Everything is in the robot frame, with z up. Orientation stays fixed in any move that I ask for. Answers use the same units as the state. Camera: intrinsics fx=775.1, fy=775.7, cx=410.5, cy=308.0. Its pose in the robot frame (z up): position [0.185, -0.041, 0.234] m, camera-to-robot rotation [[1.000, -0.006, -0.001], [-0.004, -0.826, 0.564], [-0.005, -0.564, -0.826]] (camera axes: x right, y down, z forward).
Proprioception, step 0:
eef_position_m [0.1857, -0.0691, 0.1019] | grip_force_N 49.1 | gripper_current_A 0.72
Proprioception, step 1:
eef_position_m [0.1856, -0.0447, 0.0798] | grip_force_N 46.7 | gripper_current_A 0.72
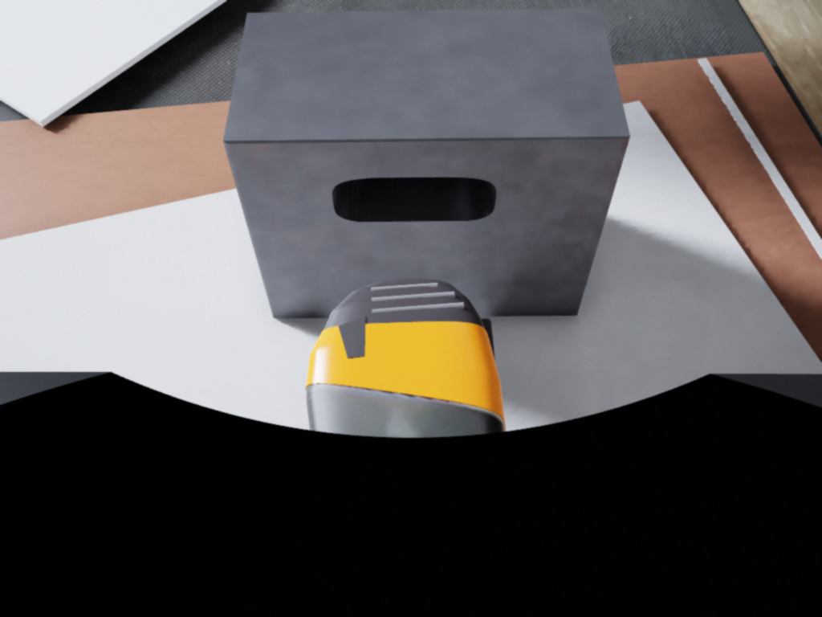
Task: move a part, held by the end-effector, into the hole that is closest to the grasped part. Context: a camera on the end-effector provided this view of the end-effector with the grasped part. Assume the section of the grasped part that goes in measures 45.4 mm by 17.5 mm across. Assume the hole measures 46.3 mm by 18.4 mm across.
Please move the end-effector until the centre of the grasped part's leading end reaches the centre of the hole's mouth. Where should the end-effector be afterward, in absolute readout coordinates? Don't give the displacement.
[0.1886, -0.0096, 0.0759]
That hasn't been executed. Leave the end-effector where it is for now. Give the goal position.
[0.1856, -0.0447, 0.0798]
